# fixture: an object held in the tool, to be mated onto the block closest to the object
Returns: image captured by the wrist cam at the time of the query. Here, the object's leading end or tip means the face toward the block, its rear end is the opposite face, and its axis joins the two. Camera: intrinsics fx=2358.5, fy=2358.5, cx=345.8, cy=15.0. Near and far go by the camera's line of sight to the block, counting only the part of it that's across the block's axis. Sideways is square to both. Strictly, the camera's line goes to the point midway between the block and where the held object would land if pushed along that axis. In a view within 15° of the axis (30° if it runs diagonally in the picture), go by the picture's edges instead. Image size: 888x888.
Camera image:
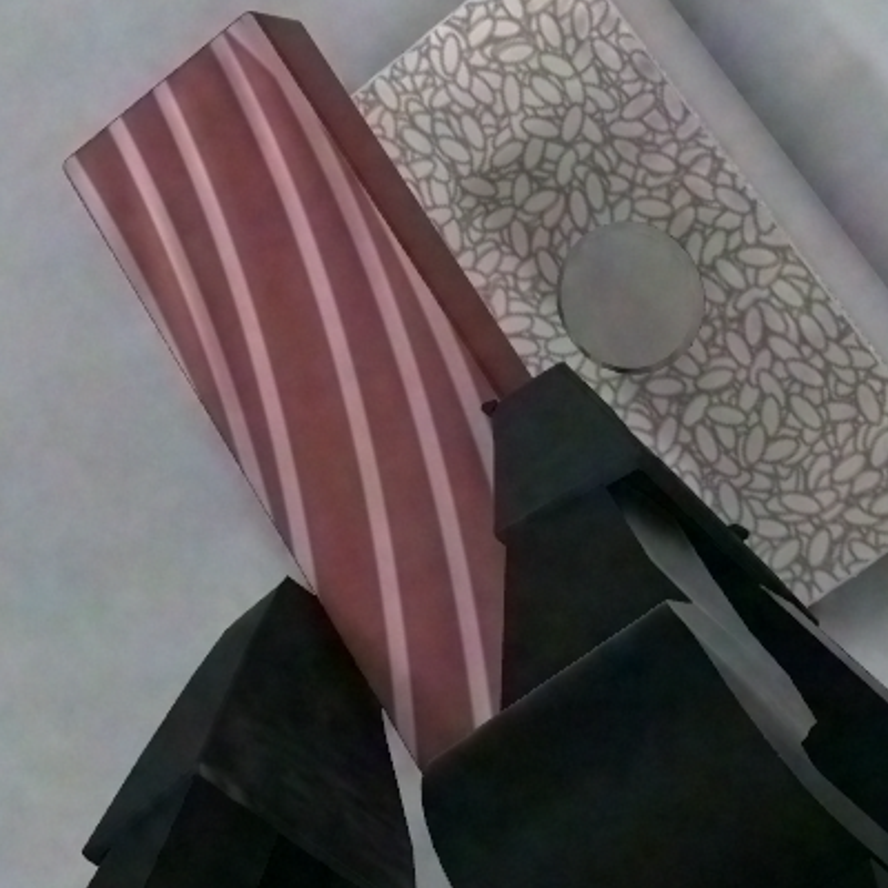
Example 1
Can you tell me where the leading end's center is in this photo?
(414, 426)
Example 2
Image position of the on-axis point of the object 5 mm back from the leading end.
(390, 429)
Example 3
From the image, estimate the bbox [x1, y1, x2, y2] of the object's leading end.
[112, 9, 770, 884]
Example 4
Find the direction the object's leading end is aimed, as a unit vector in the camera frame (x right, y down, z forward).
[0.45, 0.10, 0.89]
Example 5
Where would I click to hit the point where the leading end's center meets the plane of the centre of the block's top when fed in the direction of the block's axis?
(553, 353)
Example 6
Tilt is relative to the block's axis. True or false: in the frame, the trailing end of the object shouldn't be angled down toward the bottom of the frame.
False
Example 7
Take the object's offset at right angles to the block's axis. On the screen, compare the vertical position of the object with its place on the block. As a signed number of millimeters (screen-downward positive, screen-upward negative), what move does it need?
-2 mm
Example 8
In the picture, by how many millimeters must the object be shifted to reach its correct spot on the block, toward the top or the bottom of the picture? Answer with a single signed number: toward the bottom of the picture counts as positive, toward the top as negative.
-2 mm
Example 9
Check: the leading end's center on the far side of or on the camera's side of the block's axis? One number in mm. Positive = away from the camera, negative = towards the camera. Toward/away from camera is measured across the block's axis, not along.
10
